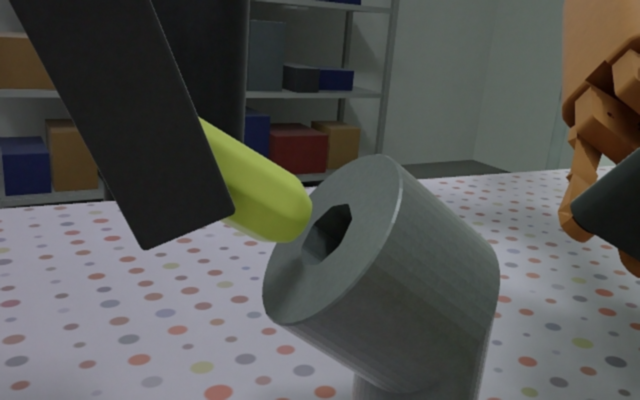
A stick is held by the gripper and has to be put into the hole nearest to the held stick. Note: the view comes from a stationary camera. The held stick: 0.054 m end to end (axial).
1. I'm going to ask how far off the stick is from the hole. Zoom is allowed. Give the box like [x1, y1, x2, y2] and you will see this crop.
[200, 120, 420, 340]
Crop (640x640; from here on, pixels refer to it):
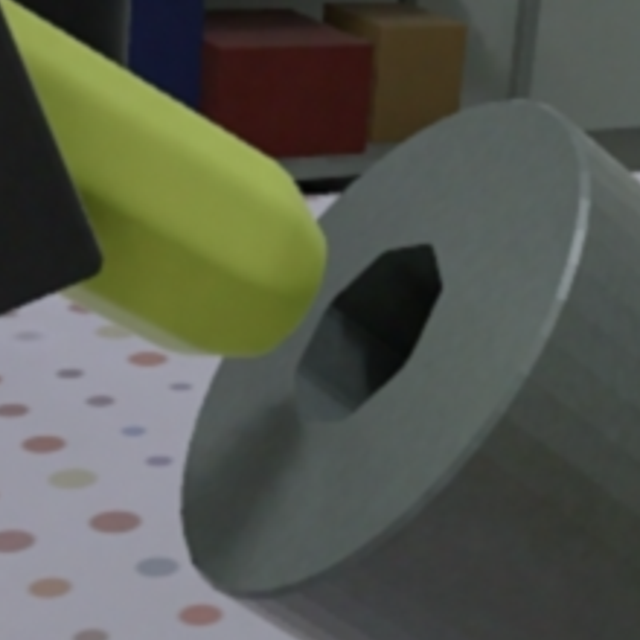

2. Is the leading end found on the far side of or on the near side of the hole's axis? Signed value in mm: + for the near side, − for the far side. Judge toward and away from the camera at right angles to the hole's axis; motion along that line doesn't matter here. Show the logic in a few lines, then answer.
Leading end at [287, 294], hole at [365, 332]
Gap along the axis ≈ 7.9 mm
Pushed straight in, it lands at [351, 341]
Its miss has a component of 5.5 px to the far side
Scale that way ≈ 4.82 px/mm
Offset = 5.5 / 4.82 = 1.1 mm
So: -1.1

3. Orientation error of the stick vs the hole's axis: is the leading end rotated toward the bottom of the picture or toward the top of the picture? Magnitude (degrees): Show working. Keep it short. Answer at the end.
Leading end at [287, 294]
20 mm back along its center line: [101, 189]
If it were straight, that would be at [112, 167]
The difference has a component of 24.4 px toward the bottom of the picture
At about 11.84 px/mm, that's 24.4 / 11.84 = 2.1 mm
Its back end leans asin(2.1 / 20) = 6° that way, so its leading end points toward the top of the picture
So: Up, 6°
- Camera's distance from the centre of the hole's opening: 15.1 cm
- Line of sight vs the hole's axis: 64°
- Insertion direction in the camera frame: [0.73, 0.56, 0.40]
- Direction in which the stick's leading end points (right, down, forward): [0.77, 0.46, 0.44]
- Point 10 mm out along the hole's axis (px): [283, 271]
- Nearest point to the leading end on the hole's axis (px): [301, 284]
